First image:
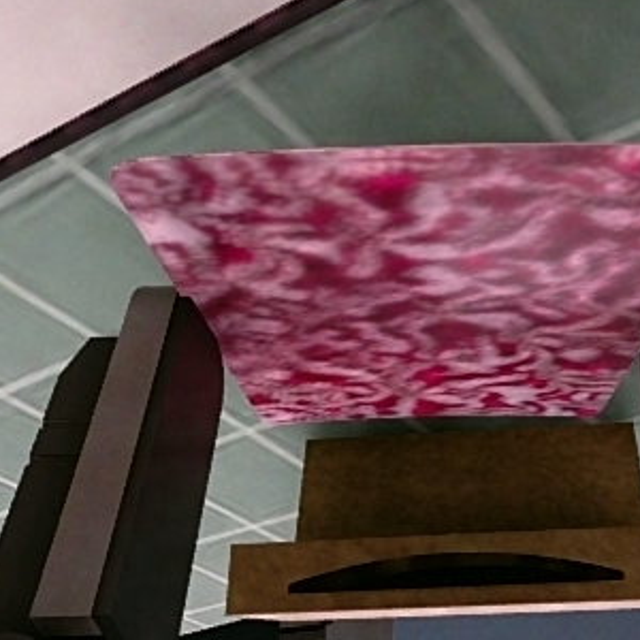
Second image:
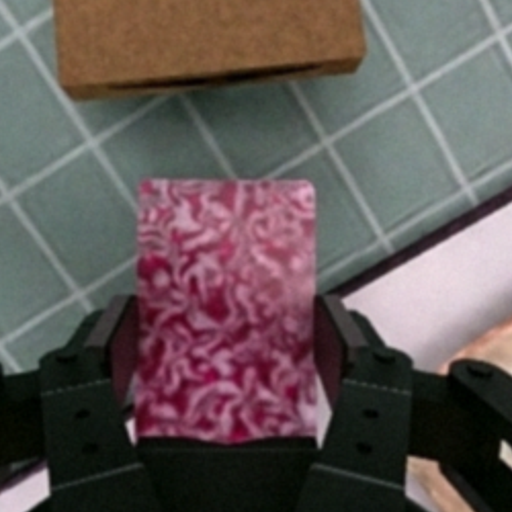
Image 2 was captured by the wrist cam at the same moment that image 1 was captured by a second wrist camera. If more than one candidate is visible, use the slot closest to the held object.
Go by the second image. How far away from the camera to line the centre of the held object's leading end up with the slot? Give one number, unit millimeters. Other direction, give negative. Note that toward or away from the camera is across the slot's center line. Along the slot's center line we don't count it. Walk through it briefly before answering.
Leading end at (226, 179), slot at (215, 79)
Gap along the axis ≈ 24.8 mm
Pushed straight in, it lands at (218, 105)
Its miss has a component of 26.0 px farther from the camera
Scale that way ≈ 1.22 px/mm
Offset = 26.0 / 1.22 = 21.3 mm
=> -21.3
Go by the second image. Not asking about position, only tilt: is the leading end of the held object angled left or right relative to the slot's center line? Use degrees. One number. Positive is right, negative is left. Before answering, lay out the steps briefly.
Leading end at (226, 179)
50 mm back along its center line: (226, 337)
If it were straight, that would be at (244, 337)
The difference has a component of 18.0 px left
At about 3.2 px/mm, that's 18.0 / 3.2 = 5.6 mm
Its rear end leans asin(5.6 / 50) = 6° that way, so its leading end points right
=> +6
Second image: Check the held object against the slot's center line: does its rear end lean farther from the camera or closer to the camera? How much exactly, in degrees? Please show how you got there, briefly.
If it were straight, the held object would be seen about 79° from end-on
It's seen about 81° from end-on
Its rear end leans 81 - 79 = 2° farther from the camera, so its leading end points closer to the camera
=> Farther, 2°
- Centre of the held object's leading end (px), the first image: (431, 417)
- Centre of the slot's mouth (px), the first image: (452, 569)
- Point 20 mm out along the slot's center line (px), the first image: (441, 560)
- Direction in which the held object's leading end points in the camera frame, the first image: [0.00, 0.55, 0.83]
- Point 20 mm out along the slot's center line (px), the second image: (223, 147)
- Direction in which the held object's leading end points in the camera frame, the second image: [0.00, -1.00, 0.09]
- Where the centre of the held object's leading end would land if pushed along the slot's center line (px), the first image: (445, 446)
